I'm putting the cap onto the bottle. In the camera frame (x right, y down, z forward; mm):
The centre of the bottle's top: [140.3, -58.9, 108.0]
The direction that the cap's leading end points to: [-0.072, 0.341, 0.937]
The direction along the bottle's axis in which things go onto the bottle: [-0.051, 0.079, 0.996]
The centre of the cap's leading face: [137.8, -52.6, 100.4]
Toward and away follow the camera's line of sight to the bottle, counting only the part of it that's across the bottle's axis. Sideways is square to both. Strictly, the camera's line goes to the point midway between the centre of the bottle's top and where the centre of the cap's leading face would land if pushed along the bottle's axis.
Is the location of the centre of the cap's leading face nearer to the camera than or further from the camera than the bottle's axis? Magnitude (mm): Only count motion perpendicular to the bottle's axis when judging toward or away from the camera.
Nearer, 5.4 mm
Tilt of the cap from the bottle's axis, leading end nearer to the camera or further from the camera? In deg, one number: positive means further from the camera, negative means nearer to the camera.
-8
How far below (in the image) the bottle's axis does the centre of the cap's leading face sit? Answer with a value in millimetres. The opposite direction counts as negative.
5.2
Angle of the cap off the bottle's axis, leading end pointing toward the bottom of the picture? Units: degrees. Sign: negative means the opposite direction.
14
